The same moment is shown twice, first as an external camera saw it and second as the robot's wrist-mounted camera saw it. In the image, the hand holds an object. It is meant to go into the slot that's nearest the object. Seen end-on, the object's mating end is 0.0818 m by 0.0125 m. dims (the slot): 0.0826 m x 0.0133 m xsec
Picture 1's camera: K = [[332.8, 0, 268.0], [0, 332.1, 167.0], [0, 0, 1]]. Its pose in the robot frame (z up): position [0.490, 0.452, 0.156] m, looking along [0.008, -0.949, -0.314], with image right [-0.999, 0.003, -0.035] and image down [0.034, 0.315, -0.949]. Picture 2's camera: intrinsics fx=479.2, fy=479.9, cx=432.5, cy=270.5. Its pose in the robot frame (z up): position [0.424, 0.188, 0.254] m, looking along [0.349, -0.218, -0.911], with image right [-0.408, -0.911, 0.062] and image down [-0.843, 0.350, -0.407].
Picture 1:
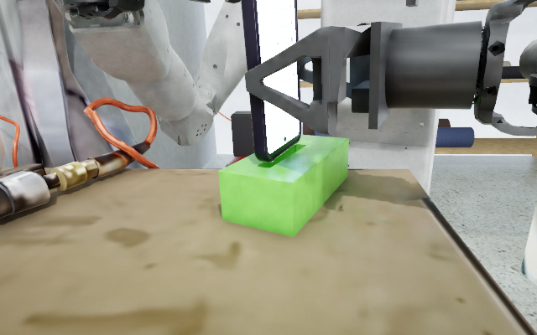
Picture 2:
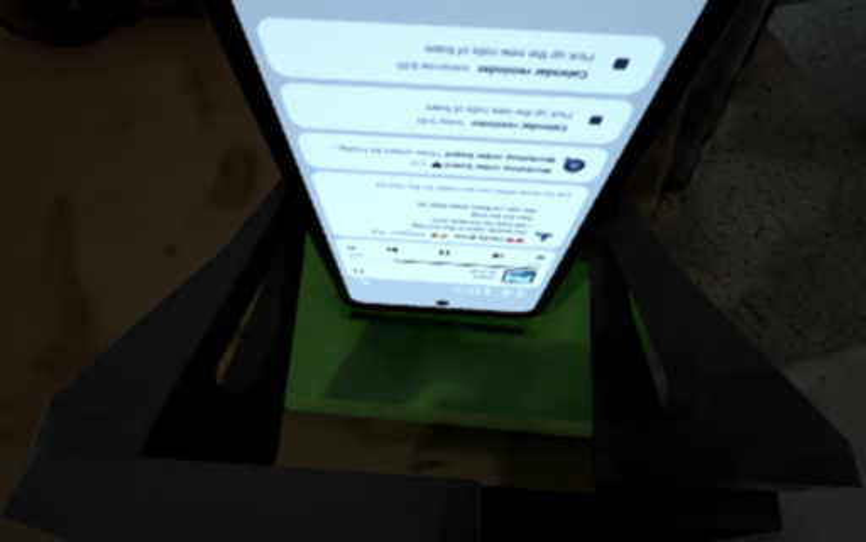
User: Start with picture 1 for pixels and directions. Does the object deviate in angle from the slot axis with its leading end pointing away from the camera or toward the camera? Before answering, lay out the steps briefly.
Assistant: If it were straight, the object would be seen about 74° from end-on
It's seen about 72° from end-on
Its top leans 74 - 72 = 2° toward the camera, so its leading end points away from the camera
Answer: Away
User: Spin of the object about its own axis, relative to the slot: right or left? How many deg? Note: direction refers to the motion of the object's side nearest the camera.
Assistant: 1° right
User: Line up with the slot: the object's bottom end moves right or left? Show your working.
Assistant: Leading end at [281, 151], slot at [284, 154]
Gap along the axis ≈ 2.6 mm
Pushed straight in, it lands at [281, 154]
Its miss has a component of 2.9 px left
Scale that way ≈ 1.05 px/mm
Offset = 2.9 / 1.05 = 2.8 mm
Answer: Right
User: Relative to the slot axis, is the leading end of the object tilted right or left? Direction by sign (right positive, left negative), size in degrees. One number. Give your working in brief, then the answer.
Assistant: Leading end at [281, 151]
50 mm back along its center line: [277, 99]
If it were straight, that would be at [279, 98]
The difference has a component of 1.9 px left
At about 1.11 px/mm, that's 1.9 / 1.11 = 1.7 mm
Its top leans asin(1.7 / 50) = 2° that way, so its leading end points right
Answer: 2
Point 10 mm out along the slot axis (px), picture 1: [283, 144]
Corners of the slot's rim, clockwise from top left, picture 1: [255, 166], [295, 143], [307, 145], [269, 168]
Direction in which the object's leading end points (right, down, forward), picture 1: [0.07, 0.93, 0.36]
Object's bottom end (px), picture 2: [442, 303]
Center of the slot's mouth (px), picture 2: [441, 312]
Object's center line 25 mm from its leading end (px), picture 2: [443, 278]
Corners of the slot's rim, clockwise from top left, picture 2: [343, 287], [540, 307], [540, 337], [337, 318]
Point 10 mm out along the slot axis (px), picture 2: [443, 304]
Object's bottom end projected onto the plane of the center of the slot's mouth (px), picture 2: [441, 305]
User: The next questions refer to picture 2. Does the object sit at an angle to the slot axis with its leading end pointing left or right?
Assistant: Right
